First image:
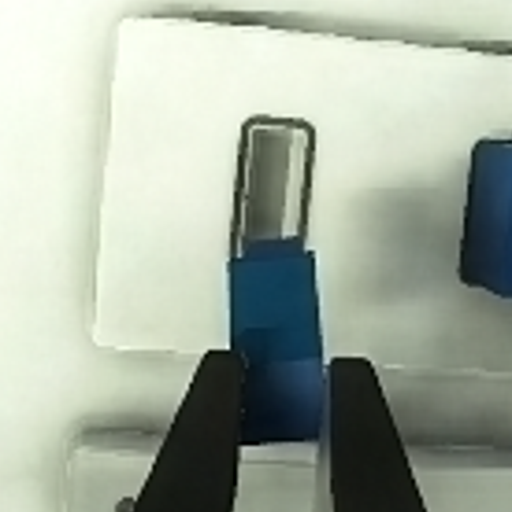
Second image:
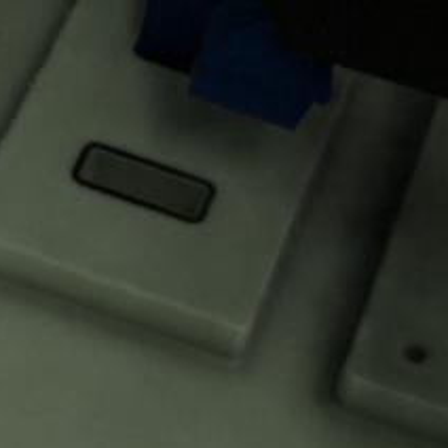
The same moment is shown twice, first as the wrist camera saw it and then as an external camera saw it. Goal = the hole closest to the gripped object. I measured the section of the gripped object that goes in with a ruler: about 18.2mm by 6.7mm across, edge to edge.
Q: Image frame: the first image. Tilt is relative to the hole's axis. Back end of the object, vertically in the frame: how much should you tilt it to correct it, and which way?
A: 12°, up
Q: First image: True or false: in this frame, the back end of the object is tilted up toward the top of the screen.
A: False
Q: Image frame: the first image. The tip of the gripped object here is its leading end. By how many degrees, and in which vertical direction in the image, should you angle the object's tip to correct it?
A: 12° down
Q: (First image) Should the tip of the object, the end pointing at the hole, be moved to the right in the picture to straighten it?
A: No
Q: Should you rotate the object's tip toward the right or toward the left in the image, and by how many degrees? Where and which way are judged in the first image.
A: Toward the left, 7°
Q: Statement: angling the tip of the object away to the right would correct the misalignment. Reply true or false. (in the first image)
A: false
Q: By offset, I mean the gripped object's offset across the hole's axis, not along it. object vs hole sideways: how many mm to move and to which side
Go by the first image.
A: 2 mm, right
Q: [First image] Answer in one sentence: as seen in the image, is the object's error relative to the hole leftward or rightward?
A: Its error is leftward.
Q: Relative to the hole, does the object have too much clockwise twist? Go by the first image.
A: No.
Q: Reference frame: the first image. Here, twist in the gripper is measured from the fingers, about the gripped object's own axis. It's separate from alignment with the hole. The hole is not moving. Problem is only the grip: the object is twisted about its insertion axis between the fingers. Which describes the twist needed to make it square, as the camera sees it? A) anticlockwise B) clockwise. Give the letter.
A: B
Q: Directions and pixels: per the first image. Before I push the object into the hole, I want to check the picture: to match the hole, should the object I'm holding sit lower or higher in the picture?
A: higher
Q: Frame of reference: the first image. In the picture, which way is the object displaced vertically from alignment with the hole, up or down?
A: Down
